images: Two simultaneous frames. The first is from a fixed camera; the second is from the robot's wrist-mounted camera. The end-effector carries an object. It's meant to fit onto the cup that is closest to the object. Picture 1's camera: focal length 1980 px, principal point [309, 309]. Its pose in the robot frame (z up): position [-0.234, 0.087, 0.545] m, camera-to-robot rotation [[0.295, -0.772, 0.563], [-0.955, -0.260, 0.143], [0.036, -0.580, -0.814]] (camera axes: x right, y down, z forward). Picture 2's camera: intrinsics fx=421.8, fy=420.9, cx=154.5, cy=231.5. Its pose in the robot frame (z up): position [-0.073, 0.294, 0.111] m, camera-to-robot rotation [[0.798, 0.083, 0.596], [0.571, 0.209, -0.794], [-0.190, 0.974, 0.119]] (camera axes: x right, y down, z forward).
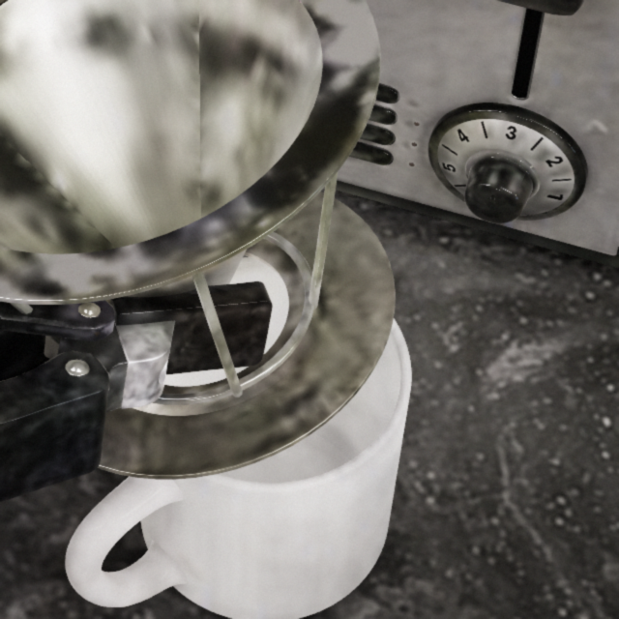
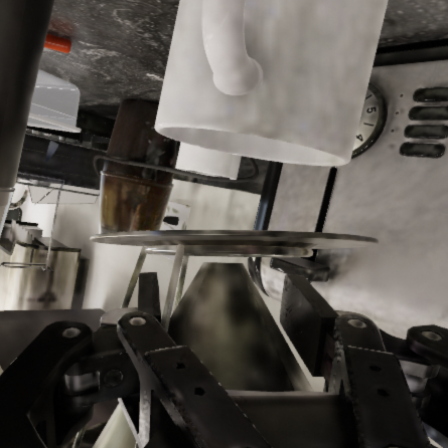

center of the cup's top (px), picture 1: [269, 367]
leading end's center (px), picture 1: [202, 320]
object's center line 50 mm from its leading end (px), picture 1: [152, 186]
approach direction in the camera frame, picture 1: [-0.04, 0.58, 0.81]
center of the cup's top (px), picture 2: [247, 148]
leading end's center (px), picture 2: [226, 240]
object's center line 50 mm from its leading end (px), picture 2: [225, 376]
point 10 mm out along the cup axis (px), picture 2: [242, 172]
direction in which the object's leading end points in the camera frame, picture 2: [0.02, -1.00, 0.07]
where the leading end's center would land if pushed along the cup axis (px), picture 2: [247, 141]
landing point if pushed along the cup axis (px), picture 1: [203, 398]

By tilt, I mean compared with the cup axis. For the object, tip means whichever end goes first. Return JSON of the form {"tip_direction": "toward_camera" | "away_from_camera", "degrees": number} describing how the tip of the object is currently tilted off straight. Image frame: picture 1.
{"tip_direction": "toward_camera", "degrees": 6}

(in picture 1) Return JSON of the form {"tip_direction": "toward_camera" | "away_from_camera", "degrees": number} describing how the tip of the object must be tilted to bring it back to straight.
{"tip_direction": "away_from_camera", "degrees": 6}

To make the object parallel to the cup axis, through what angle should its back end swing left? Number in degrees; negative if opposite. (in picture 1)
-13

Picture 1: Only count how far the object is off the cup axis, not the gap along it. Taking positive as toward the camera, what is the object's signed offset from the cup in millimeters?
+10.6 mm

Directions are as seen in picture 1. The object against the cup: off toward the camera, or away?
toward the camera

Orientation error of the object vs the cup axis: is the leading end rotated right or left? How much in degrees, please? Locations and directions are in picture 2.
left, 12 deg

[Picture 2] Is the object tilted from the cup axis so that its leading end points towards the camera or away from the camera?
away

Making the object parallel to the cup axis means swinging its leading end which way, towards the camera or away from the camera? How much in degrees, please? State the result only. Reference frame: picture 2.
towards, 9 deg
